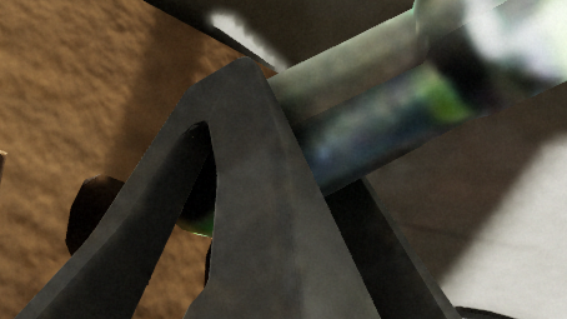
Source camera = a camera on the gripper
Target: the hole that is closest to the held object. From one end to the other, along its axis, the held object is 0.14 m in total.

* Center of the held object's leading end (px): [183, 198]
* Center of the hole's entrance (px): [116, 231]
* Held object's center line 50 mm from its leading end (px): [414, 65]
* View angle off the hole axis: 38°
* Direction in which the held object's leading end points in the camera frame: [-0.69, 0.48, 0.54]
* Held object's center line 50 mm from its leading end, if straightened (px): [396, 84]

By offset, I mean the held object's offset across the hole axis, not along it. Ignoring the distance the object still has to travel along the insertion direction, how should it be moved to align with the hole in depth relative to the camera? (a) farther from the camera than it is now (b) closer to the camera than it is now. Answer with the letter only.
b

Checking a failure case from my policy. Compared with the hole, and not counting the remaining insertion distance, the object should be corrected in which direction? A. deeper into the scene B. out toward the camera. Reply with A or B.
B

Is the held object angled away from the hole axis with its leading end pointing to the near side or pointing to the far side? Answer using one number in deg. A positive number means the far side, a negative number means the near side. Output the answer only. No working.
-10

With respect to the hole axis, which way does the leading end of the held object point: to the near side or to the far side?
Near side
